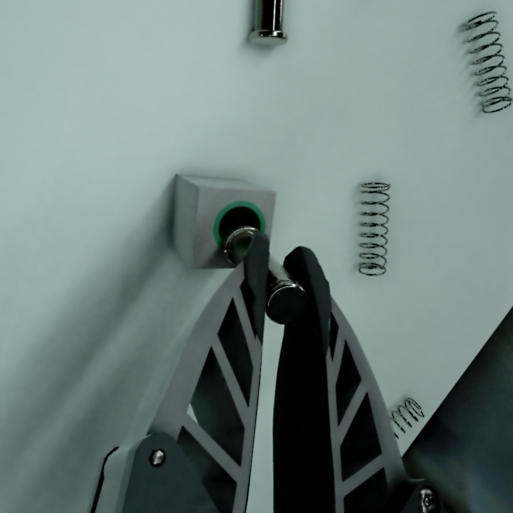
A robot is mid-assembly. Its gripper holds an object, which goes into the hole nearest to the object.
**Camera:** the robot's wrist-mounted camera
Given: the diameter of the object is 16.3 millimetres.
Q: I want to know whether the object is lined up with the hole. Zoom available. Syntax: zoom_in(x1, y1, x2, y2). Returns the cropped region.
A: zoom_in(220, 170, 390, 340)
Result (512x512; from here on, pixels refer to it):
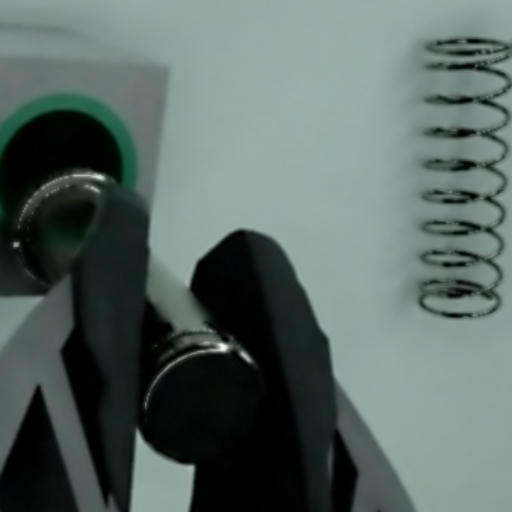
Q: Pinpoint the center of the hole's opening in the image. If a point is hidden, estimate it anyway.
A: [60, 176]
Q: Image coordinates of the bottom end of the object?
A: [71, 226]
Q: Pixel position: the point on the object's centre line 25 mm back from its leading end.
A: [115, 286]
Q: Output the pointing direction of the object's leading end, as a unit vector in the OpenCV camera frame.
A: [-0.22, -0.29, 0.93]
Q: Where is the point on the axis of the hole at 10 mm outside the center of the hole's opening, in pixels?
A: [89, 195]
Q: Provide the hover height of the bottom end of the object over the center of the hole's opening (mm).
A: 3
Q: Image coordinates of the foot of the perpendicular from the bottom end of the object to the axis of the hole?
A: [67, 181]
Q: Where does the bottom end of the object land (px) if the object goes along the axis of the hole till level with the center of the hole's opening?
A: [64, 221]
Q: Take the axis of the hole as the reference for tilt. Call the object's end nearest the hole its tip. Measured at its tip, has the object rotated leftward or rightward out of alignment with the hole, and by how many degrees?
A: Rightward, 10.0°
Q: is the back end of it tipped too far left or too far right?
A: left
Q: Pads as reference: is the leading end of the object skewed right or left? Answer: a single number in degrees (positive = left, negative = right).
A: -0.7
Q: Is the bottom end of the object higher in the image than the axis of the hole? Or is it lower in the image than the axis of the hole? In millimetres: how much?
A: 6 mm lower
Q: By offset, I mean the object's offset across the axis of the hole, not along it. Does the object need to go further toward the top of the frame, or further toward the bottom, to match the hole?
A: Further toward the top
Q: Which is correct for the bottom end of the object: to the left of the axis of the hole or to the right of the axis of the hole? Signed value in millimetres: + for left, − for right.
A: 0
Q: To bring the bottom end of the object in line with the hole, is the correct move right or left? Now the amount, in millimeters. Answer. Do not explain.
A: 0 mm
